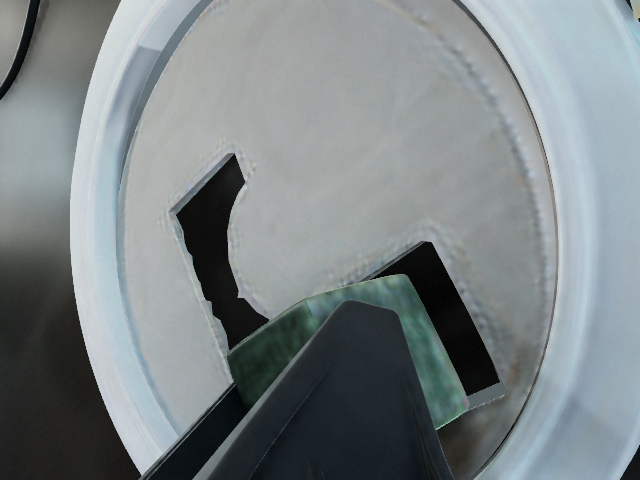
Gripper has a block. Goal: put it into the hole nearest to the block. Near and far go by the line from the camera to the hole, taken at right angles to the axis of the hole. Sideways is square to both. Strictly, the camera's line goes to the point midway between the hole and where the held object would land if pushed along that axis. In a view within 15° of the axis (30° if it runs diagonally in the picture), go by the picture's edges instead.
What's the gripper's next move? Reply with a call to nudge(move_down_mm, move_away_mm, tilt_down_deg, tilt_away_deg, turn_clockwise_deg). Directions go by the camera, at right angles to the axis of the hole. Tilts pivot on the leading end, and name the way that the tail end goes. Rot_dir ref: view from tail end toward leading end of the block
nudge(-1.9, -2.0, -1, -7, -1)
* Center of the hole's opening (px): (400, 347)
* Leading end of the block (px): (391, 360)
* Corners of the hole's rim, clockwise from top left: (312, 310), (428, 235), (512, 393), (374, 449)
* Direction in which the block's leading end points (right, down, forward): [0.71, -0.11, 0.70]
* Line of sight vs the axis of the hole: 34°
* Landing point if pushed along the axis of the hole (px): (396, 358)
